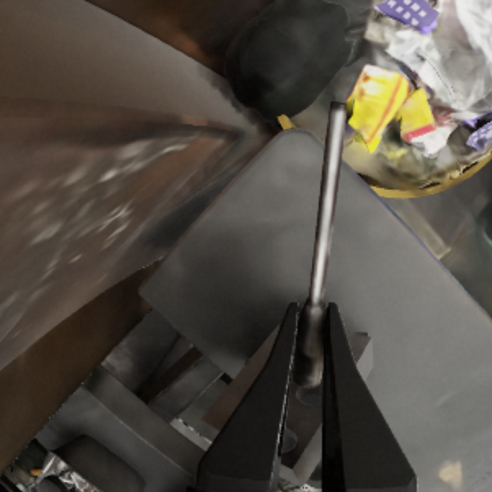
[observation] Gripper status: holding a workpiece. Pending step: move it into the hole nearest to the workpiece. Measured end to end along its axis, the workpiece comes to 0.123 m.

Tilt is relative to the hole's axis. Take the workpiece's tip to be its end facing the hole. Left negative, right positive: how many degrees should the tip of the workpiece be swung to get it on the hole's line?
14°
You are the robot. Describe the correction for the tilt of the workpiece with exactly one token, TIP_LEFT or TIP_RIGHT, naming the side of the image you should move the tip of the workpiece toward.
TIP_RIGHT
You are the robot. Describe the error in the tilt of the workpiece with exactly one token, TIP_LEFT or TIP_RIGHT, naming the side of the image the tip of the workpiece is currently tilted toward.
TIP_LEFT
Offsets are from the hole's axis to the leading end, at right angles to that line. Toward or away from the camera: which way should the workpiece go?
Toward the camera
